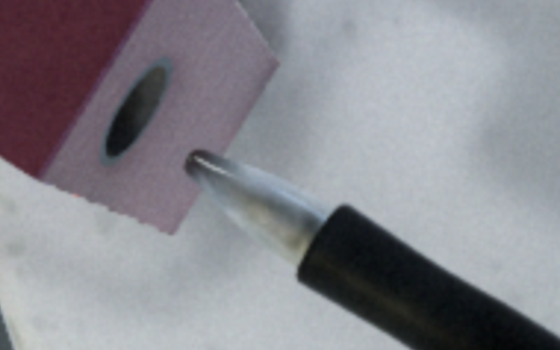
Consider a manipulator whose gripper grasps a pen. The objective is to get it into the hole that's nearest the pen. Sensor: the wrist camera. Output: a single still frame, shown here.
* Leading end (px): (189, 158)
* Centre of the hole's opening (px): (136, 112)
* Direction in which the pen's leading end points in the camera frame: [-0.84, -0.52, 0.18]
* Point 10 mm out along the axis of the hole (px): (200, 151)

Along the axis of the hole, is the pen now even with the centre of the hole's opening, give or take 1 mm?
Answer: No
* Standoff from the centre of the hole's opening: 0.011 m
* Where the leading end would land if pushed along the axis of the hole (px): (114, 112)

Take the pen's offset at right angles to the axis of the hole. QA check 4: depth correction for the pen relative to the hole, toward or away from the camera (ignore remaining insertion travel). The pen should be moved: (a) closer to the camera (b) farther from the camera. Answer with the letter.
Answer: b

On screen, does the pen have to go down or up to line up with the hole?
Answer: Up

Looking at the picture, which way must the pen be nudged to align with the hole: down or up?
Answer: Up
